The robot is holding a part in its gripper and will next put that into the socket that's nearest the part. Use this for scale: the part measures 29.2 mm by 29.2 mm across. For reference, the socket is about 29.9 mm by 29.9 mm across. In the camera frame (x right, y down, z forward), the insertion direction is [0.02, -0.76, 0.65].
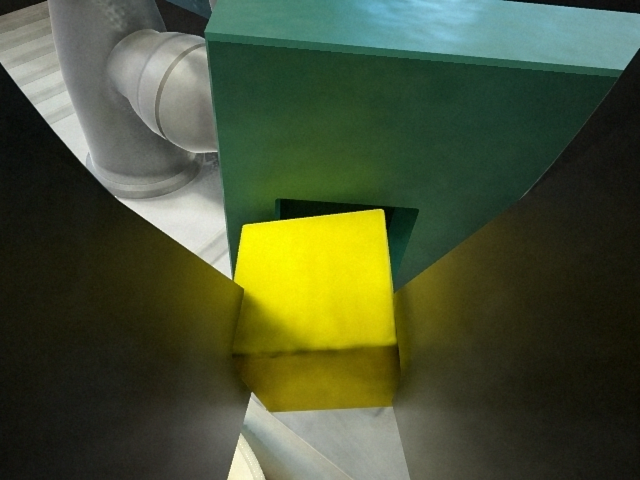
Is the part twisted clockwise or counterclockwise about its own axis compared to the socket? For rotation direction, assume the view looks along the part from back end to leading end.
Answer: Counterclockwise

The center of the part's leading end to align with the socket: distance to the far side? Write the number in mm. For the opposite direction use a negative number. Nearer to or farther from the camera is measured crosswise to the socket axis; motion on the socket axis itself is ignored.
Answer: +0.1

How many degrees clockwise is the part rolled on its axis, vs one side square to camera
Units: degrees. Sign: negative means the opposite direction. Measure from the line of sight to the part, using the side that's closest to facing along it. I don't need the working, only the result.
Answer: -11

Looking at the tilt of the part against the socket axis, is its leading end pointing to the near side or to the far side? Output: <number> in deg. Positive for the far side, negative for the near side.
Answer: -2

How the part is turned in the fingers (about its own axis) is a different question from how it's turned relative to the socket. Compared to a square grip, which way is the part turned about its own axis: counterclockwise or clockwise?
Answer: Counterclockwise

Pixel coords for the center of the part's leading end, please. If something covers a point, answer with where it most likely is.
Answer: (324, 258)

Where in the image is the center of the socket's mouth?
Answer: (339, 249)

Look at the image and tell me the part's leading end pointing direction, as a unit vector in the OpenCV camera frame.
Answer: [0.01, -0.78, 0.63]

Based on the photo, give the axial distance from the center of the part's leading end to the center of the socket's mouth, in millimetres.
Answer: 2.6

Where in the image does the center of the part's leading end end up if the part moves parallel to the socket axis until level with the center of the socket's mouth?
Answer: (324, 249)

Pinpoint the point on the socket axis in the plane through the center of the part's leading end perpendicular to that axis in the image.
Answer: (339, 258)
